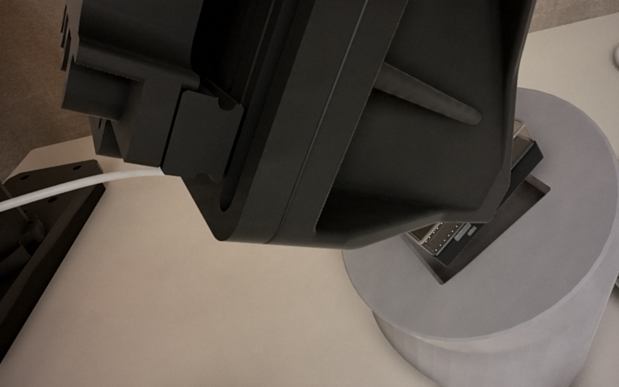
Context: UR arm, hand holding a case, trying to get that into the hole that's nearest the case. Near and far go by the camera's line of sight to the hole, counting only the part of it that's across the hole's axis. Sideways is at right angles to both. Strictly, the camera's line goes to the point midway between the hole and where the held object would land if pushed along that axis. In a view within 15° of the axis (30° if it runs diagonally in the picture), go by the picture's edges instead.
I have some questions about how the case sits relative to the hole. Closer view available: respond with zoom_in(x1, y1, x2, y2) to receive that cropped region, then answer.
zoom_in(279, 47, 619, 387)
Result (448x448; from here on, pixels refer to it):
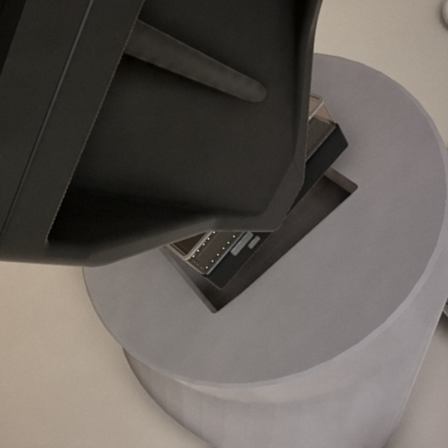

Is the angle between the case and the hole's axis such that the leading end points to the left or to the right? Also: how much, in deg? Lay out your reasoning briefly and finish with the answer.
Leading end at (218, 177)
10 mm back along its center line: (200, 158)
If it were straight, that would be at (200, 157)
The difference has a component of 0.2 px to the left
At about 4.44 px/mm, that's 0.2 / 4.44 = 0.0 mm
Its tail end leans asin(0.0 / 10) = 0° that way
So: 0°

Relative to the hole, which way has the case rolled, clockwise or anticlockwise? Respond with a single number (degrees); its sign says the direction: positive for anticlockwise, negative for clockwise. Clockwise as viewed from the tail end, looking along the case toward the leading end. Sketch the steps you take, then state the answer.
Across its leading end, its midline runs from (163, 242) to (275, 111)
Matched to the hole, that would run from (157, 236) to (283, 116)
So it's rolled about 8° anticlockwise
So: 8

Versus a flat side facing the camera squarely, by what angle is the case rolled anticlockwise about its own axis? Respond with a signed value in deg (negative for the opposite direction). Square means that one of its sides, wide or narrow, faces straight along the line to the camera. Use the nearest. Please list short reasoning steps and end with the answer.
Across its leading end, its midline runs from (163, 242) to (275, 111)
Square to the camera, that would run from (153, 231) to (288, 120)
So it's rolled about 13° anticlockwise
So: 13
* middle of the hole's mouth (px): (226, 200)
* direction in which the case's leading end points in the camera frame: [0.63, 0.45, 0.63]
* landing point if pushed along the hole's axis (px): (233, 194)
